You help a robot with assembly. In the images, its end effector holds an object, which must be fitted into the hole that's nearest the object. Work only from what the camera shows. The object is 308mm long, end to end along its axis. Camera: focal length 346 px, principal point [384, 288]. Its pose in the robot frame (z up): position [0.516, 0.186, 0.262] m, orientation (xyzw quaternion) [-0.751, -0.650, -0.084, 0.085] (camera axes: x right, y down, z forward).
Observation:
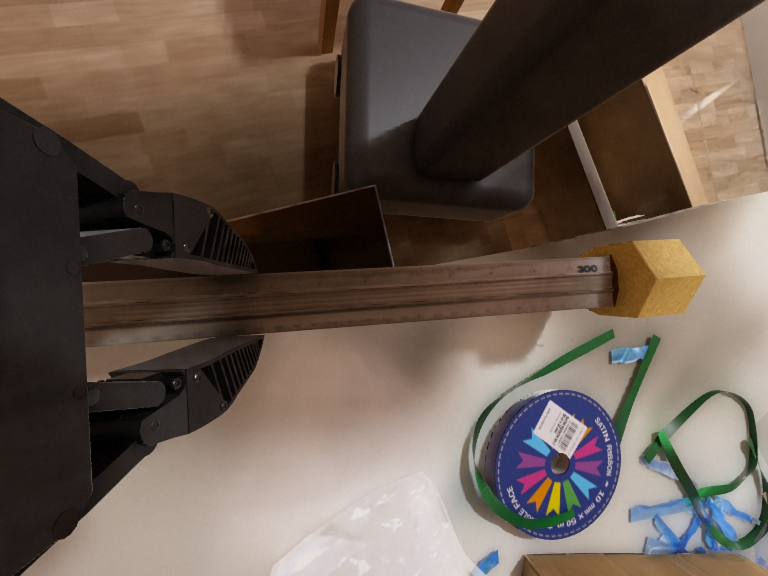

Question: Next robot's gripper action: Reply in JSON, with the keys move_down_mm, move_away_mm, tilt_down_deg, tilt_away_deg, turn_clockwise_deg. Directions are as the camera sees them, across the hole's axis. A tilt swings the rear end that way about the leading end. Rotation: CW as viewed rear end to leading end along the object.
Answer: {"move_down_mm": -0.4, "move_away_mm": 0.4, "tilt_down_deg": 1, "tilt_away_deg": -4, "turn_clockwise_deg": 0}
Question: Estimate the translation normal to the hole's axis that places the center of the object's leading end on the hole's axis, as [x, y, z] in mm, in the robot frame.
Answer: [-0.4, 0.0, -0.4]
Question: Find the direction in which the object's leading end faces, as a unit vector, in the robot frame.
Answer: [0.08, 0.99, 0.07]
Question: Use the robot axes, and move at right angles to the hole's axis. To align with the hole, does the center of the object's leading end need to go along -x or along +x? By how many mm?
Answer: 0 mm
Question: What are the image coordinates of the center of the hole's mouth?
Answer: [614, 280]
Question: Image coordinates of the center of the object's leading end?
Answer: [611, 281]
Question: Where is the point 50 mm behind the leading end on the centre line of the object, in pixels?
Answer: [539, 286]
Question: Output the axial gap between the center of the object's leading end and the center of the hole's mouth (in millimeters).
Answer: 3 mm
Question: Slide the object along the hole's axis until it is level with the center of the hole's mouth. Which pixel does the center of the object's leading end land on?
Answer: [615, 281]
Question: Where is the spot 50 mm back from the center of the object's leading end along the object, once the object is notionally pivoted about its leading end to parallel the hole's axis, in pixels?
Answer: [542, 286]
